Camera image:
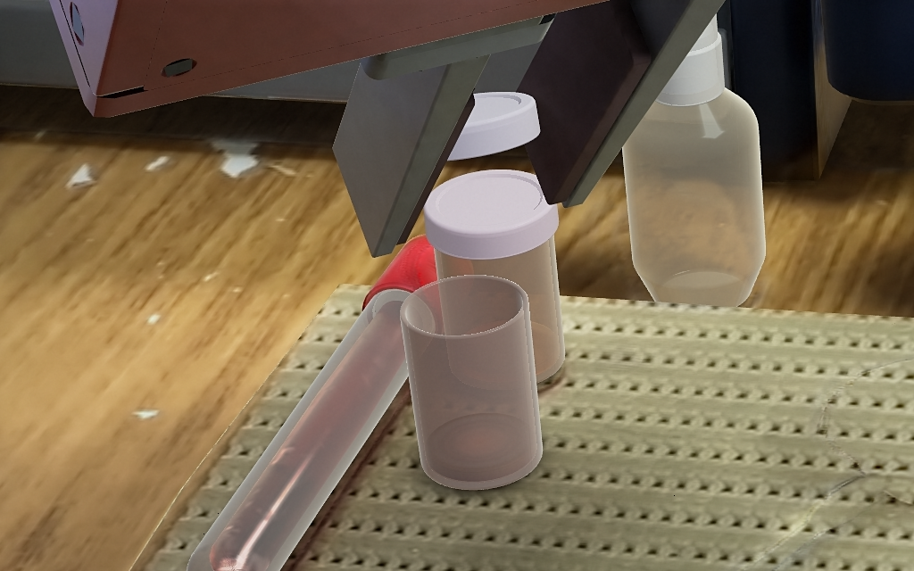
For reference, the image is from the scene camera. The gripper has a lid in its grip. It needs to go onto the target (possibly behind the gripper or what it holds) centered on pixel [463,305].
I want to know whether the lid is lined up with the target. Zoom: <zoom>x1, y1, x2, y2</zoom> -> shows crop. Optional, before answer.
<zoom>420, 50, 780, 410</zoom>
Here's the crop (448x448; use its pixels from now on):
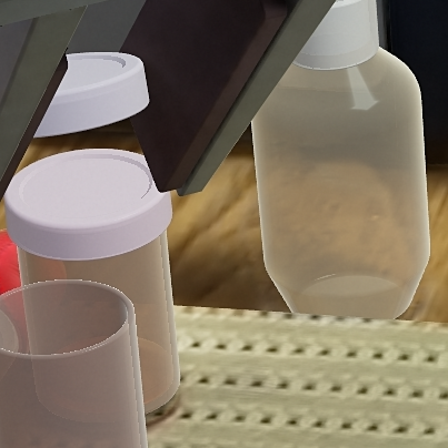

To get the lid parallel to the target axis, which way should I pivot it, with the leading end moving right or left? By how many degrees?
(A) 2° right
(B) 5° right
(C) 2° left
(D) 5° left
C

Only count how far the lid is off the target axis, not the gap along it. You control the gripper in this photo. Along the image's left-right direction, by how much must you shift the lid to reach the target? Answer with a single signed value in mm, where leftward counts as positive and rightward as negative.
+3.8 mm

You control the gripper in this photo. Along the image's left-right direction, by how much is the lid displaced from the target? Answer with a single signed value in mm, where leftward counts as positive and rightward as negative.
-3.8 mm
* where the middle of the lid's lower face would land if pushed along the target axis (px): (81,301)
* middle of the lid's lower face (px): (59,115)
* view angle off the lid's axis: 78°

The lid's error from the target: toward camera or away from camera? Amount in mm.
Away from camera, 3.5 mm.

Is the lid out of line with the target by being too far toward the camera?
No
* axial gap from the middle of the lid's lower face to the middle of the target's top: 27.7 mm

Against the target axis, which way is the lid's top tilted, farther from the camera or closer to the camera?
farther

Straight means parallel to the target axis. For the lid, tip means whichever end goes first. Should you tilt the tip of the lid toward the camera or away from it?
away
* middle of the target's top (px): (54,317)
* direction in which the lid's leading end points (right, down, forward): [0.15, 0.95, 0.26]
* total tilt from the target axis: 13°
